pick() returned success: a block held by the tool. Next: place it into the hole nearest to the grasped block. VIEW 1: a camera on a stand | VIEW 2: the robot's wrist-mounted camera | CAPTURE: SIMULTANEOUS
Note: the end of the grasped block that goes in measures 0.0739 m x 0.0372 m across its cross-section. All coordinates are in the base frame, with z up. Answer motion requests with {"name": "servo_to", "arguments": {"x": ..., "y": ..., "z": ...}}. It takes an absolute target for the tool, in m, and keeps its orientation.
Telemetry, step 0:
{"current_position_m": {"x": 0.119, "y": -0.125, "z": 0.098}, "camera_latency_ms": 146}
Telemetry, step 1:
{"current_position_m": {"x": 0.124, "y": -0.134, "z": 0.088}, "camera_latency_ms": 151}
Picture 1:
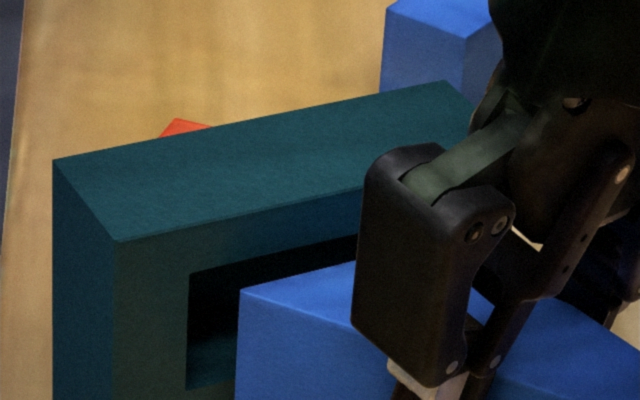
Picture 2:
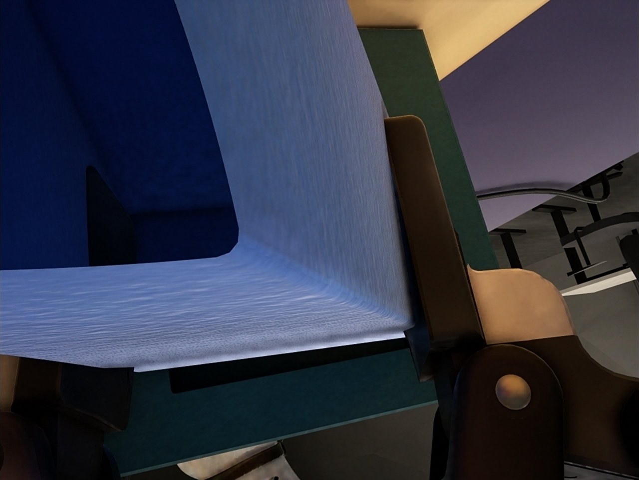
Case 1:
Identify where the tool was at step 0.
{"x": 0.119, "y": -0.125, "z": 0.098}
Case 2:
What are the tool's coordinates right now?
{"x": 0.124, "y": -0.134, "z": 0.088}
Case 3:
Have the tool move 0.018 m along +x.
{"name": "servo_to", "arguments": {"x": 0.142, "y": -0.134, "z": 0.088}}
